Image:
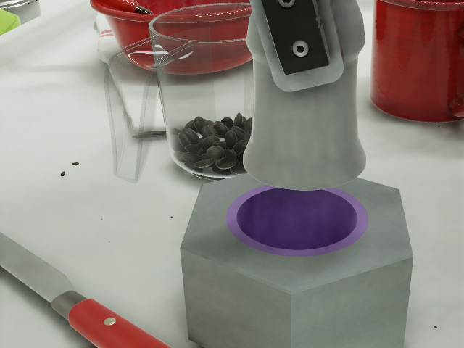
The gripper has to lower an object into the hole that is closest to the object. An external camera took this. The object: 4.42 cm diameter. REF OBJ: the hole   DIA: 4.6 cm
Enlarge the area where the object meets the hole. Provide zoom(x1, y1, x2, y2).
zoom(194, 50, 464, 320)
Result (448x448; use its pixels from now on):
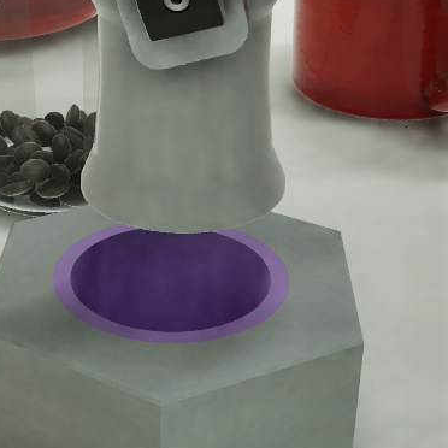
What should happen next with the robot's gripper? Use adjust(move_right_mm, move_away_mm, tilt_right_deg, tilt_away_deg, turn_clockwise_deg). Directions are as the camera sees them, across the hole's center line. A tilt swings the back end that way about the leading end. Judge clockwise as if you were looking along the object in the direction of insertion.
adjust(-2.5, 1.8, 0, 0, 0)
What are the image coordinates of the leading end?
(182, 186)
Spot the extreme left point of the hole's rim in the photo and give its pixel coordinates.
(70, 273)
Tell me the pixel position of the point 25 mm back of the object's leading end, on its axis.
(183, 78)
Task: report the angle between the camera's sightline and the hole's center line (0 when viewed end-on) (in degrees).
58°
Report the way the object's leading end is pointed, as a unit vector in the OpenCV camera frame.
[0.04, 0.89, 0.46]
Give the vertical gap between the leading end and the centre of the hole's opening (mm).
23.9 mm
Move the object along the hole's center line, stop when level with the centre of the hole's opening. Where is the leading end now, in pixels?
(180, 279)
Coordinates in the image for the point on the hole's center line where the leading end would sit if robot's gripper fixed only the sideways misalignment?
(170, 182)
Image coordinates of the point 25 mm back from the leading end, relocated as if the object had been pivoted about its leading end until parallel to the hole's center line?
(183, 79)
